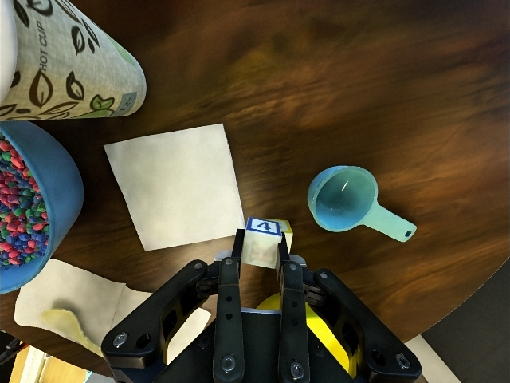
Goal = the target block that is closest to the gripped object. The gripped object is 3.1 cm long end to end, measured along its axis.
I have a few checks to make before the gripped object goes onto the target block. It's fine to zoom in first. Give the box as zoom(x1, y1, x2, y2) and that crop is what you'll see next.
zoom(210, 180, 340, 310)
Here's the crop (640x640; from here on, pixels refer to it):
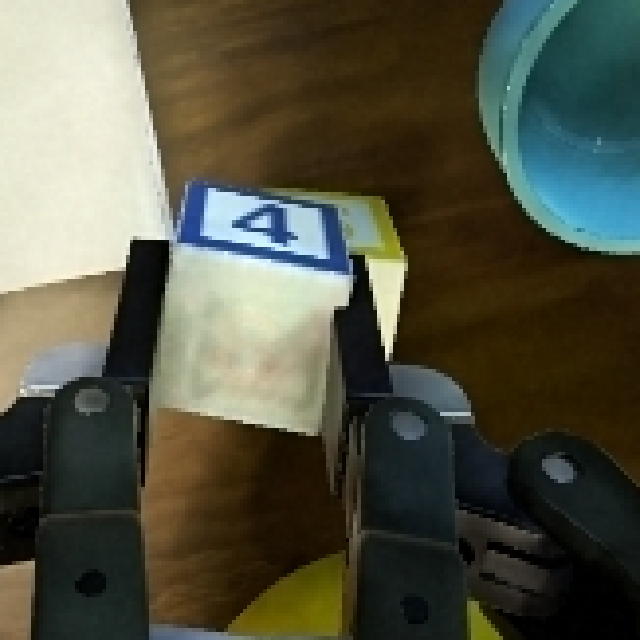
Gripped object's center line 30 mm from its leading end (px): (250, 340)
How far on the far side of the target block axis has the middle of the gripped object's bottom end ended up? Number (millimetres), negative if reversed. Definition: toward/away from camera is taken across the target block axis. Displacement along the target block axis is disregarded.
-16
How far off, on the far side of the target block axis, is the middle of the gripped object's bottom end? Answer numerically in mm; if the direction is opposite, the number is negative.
-16
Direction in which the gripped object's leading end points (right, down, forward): [0.03, -0.21, 0.98]
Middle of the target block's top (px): (325, 320)
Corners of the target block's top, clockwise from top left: (260, 247), (409, 261), (386, 388), (244, 376)
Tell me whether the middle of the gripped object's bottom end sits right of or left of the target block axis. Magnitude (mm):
Left, 13 mm
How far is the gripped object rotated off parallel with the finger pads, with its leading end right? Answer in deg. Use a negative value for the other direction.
0
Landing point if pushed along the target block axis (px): (249, 256)
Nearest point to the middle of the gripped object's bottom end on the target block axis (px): (326, 326)
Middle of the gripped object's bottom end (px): (250, 262)
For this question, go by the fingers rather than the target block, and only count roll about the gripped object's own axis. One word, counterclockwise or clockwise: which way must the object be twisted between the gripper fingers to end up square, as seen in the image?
counterclockwise
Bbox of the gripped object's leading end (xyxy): [162, 177, 340, 344]
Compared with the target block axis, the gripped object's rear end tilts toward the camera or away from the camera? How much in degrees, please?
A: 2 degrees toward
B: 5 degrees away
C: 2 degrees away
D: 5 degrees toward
D
